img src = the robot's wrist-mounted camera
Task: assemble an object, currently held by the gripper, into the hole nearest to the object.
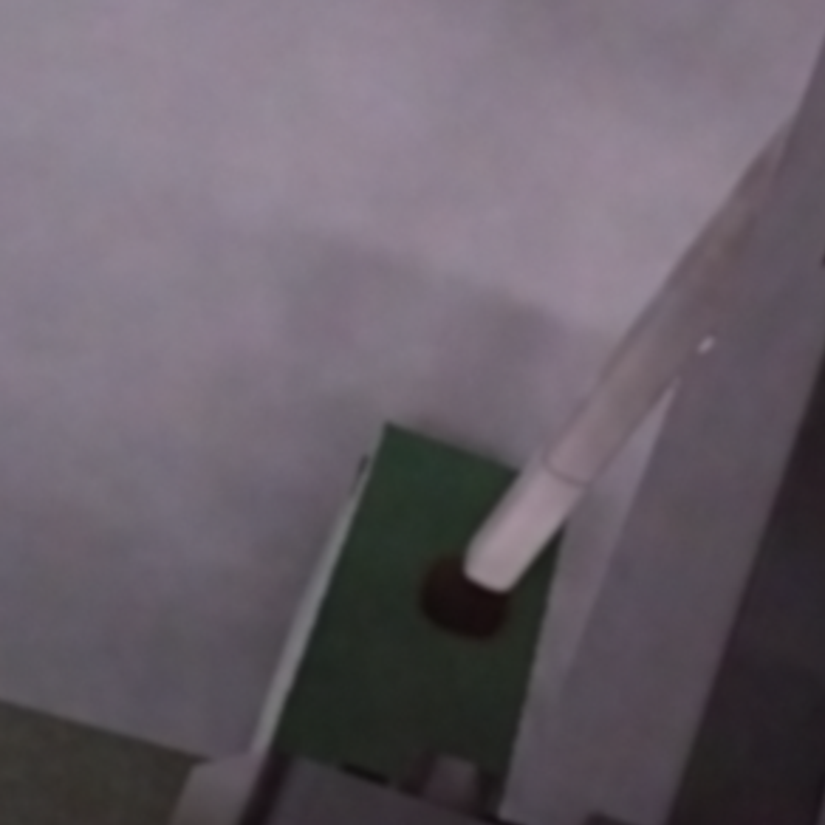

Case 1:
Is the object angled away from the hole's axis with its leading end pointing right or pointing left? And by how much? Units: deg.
5° left

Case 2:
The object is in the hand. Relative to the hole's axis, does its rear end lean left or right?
right

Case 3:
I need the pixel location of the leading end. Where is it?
(489, 566)

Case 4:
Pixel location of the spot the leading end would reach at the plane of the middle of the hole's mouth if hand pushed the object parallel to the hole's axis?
(455, 627)

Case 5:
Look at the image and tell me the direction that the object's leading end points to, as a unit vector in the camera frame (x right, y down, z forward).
[-0.45, 0.62, 0.65]

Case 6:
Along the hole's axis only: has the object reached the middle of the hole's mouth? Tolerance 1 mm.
no

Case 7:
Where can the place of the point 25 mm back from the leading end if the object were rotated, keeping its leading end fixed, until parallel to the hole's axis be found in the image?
(553, 451)

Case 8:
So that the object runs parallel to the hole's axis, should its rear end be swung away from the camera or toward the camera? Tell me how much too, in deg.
1° away

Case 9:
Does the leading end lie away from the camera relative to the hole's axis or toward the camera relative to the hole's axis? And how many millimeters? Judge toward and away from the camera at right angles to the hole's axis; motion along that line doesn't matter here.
5 mm toward

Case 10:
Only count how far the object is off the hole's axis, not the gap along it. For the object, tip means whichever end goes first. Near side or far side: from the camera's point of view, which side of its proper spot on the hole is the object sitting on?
Near side
